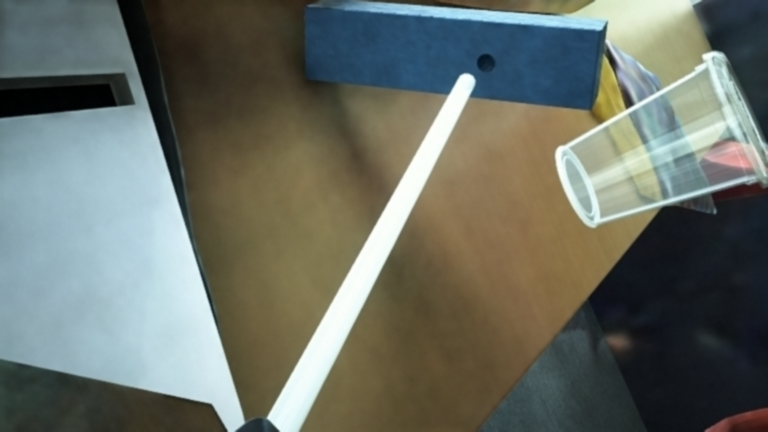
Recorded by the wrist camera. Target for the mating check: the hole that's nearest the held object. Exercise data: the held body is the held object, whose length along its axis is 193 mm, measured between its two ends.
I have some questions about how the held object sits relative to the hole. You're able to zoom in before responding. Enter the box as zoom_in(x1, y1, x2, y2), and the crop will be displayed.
zoom_in(420, 30, 520, 130)
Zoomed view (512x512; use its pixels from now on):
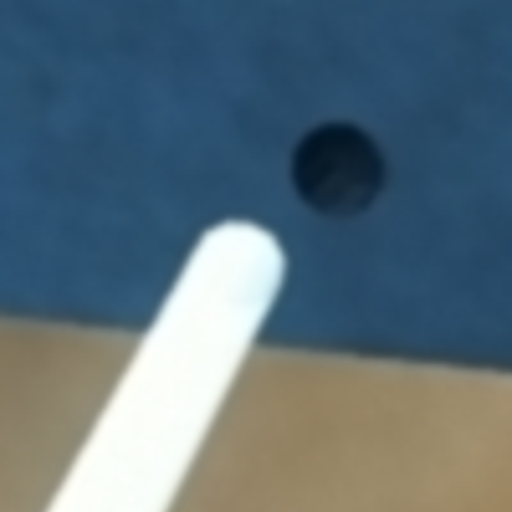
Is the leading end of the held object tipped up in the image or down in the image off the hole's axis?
up
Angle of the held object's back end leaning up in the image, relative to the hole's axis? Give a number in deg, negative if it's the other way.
-9
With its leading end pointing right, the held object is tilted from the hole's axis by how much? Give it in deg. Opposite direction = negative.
-3
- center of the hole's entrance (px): [337, 169]
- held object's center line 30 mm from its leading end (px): [136, 456]
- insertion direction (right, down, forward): [0.34, -0.37, 0.86]
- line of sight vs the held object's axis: 24°
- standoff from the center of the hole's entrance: 2.82 cm
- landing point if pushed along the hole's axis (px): [338, 176]
